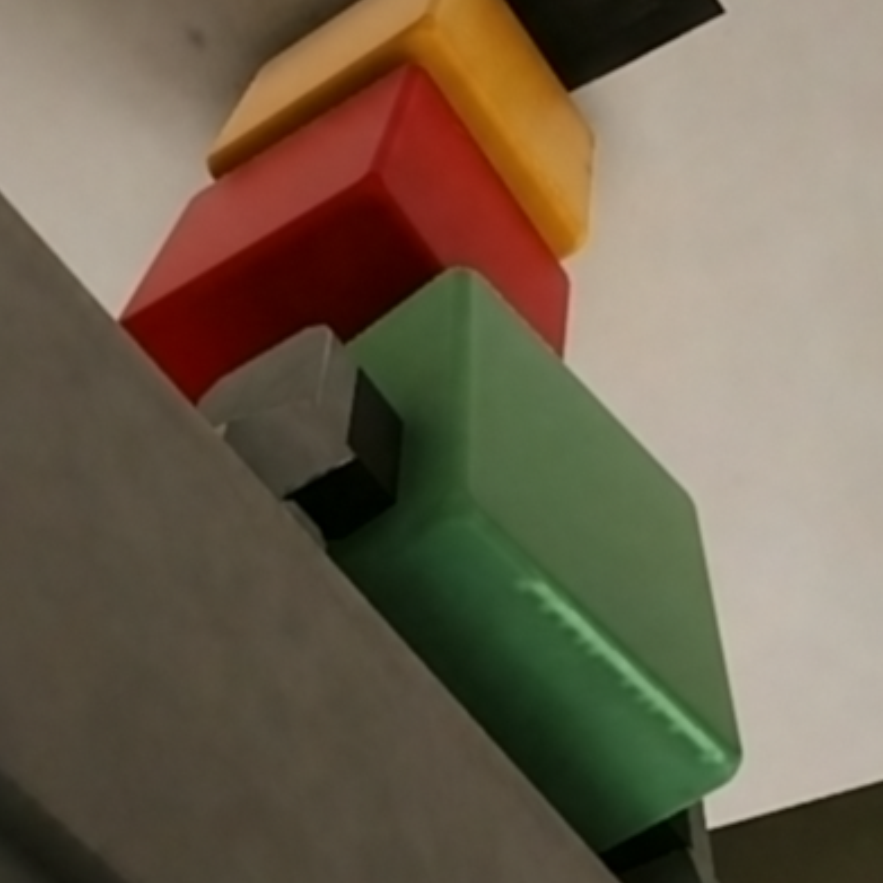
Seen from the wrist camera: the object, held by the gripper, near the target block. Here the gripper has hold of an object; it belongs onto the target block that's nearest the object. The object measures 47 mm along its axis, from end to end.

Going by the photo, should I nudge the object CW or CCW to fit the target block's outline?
Nudge it 6° CW.
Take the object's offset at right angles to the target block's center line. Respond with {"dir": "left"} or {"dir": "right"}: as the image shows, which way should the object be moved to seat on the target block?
{"dir": "left"}
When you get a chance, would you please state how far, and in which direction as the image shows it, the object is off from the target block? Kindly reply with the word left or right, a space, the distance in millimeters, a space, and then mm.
right 17.6 mm
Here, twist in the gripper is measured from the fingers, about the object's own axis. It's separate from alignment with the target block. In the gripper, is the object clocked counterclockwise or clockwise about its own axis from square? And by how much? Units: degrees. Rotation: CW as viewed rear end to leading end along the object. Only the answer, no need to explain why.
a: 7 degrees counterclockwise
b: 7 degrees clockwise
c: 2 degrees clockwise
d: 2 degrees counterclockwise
a
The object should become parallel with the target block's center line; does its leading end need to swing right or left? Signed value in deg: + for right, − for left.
5
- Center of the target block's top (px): (332, 385)
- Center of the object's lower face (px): (442, 479)
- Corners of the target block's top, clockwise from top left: (102, 335), (371, 174), (563, 435), (298, 565)
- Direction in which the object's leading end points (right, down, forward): [0.02, -0.53, 0.85]
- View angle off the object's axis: 37 degrees
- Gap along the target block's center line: 20.1 mm
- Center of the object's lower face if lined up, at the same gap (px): (305, 466)
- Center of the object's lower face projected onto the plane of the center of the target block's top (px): (458, 397)
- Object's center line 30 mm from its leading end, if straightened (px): (411, 634)
